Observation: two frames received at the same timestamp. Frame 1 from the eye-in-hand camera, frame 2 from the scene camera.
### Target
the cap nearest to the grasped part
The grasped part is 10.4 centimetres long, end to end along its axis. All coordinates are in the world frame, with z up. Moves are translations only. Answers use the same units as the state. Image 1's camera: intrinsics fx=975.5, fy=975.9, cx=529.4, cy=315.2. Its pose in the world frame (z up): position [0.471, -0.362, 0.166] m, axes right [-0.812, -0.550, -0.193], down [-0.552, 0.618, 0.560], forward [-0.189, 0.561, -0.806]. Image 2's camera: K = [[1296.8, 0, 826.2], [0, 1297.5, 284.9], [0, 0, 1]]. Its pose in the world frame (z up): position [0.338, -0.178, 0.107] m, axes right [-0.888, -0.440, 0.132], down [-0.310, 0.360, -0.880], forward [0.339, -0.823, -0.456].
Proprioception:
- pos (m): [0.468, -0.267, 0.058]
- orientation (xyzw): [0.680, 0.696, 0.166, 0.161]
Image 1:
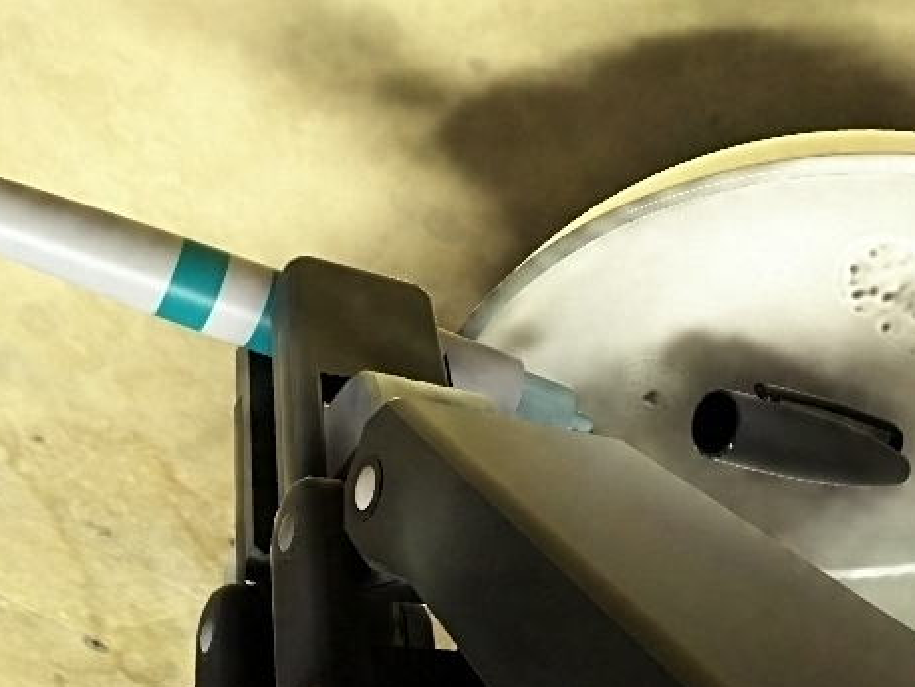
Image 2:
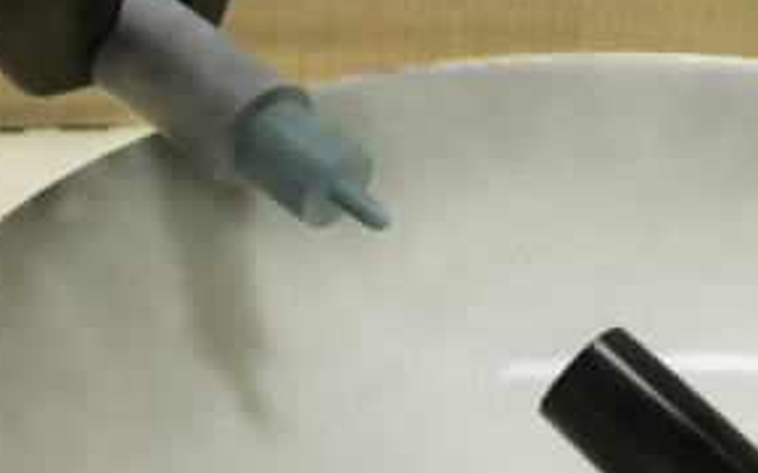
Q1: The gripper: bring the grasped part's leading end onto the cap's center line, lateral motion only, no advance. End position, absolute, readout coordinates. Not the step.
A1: [0.469, -0.272, 0.056]
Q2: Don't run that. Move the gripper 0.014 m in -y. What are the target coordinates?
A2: [0.468, -0.281, 0.058]
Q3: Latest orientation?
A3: [0.680, 0.696, 0.166, 0.161]
